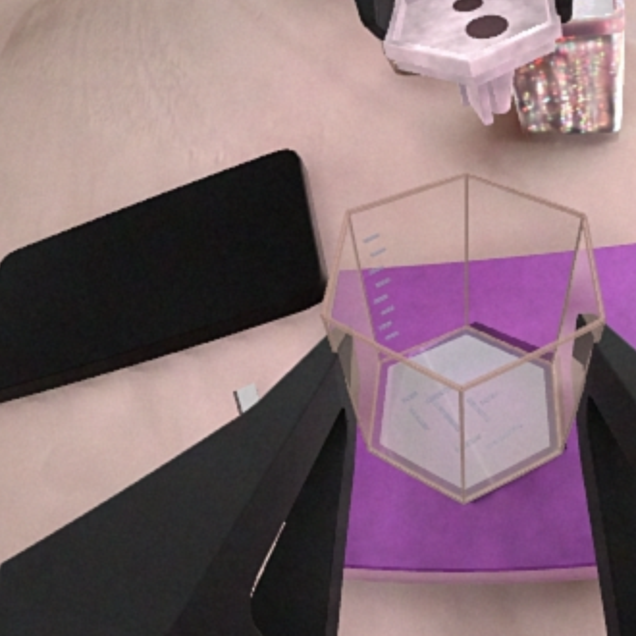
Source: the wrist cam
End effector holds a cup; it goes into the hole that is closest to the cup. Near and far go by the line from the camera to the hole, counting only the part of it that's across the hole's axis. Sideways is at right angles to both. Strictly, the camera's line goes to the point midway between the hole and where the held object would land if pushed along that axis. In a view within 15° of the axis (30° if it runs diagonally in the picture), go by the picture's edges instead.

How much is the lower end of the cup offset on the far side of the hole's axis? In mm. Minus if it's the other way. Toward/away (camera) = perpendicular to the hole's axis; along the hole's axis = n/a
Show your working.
Lower end at (465, 408), hole at (474, 407)
Gap along the axis ≈ 11.9 mm
Pushed straight in, it lands at (475, 428)
Its miss has a component of 19.8 px nearer to the camera
Scale that way ≈ 4.01 px/mm
Offset = 19.8 / 4.01 = 4.9 mm
Answer: -4.9
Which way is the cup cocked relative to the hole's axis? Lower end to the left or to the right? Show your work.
Lower end at (465, 408)
30 mm back along its center line: (464, 317)
If it were straight, that would be at (432, 341)
The difference has a component of 39.9 px to the right
At about 5.9 px/mm, that's 39.9 / 5.9 = 6.8 mm
Its upper end leans asin(6.8 / 30) = 13° that way, so its lower end points to the left
Answer: left
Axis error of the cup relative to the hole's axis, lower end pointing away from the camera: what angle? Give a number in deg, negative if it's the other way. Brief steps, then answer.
Lower end at (465, 408)
30 mm back along its center line: (464, 317)
If it were straight, that would be at (432, 341)
The difference has a component of 11.3 px further from the camera
At about 4.98 px/mm, that's 11.3 / 4.98 = 2.3 mm
Its upper end leans asin(2.3 / 30) = 4° that way, so its lower end points nearer to the camera
Answer: -4
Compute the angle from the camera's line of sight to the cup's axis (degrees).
32
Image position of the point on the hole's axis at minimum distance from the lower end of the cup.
(464, 386)
